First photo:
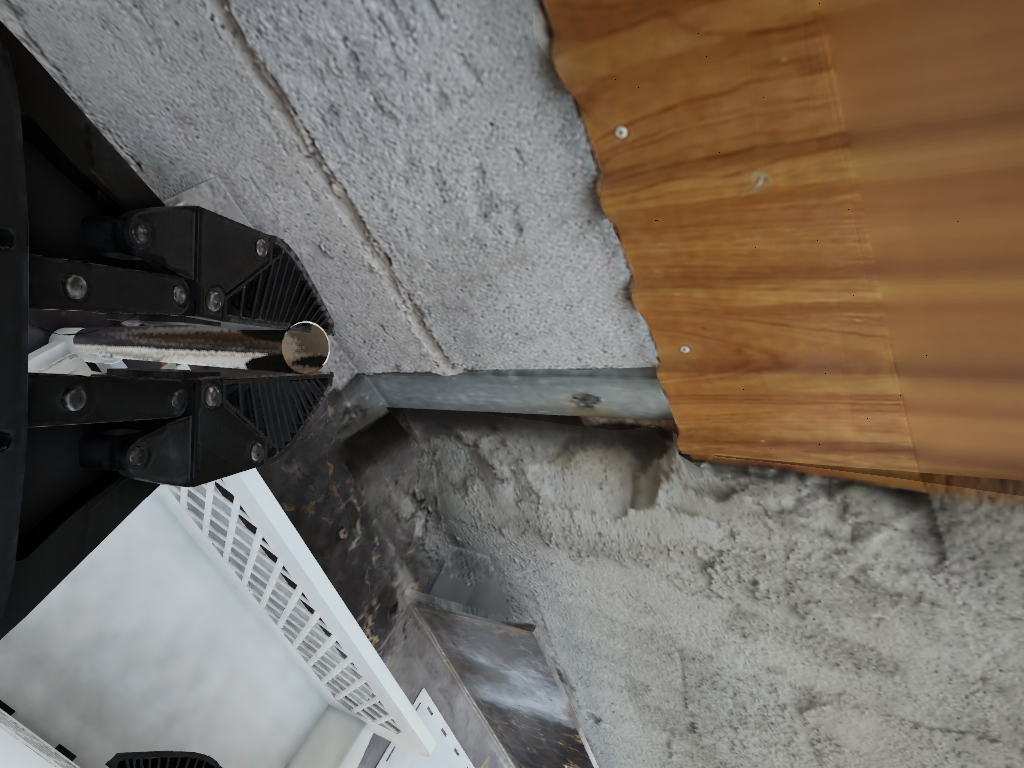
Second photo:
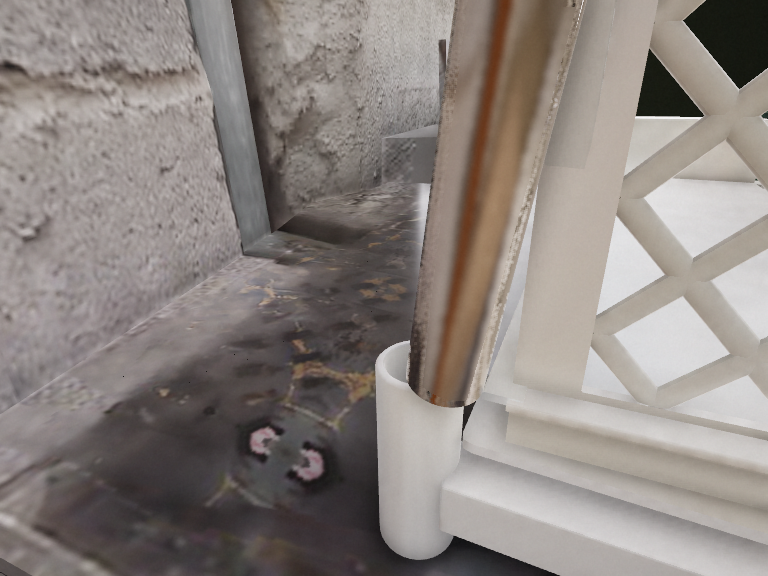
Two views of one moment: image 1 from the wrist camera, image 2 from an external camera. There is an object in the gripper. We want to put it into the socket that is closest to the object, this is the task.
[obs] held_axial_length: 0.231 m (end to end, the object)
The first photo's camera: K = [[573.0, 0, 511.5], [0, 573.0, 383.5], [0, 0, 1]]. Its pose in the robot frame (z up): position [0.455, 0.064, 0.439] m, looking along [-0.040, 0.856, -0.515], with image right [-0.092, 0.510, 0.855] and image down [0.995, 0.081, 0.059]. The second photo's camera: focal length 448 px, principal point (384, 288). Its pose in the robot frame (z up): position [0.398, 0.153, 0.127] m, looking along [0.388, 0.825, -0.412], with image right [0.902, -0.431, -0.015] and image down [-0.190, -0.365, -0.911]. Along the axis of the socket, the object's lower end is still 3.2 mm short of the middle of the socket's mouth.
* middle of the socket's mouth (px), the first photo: (109, 346)
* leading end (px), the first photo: (90, 341)
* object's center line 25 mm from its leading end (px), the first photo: (103, 342)
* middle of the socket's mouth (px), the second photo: (420, 362)
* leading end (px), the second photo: (444, 377)
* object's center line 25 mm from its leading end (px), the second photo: (465, 270)
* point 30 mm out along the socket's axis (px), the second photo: (423, 233)
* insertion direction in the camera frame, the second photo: [0.01, 0.91, 0.41]
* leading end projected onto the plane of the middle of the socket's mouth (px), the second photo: (444, 390)
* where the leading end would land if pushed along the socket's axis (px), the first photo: (87, 341)
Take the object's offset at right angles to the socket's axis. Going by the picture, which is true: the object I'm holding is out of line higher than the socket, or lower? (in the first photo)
higher
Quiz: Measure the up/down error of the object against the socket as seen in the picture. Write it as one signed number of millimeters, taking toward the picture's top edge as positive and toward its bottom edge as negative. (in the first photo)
+1.9 mm
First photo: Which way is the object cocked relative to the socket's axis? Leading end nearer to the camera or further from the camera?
further
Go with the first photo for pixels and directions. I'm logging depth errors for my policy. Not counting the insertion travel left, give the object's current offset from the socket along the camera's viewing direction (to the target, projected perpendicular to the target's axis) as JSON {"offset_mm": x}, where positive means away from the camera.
{"offset_mm": -11.0}
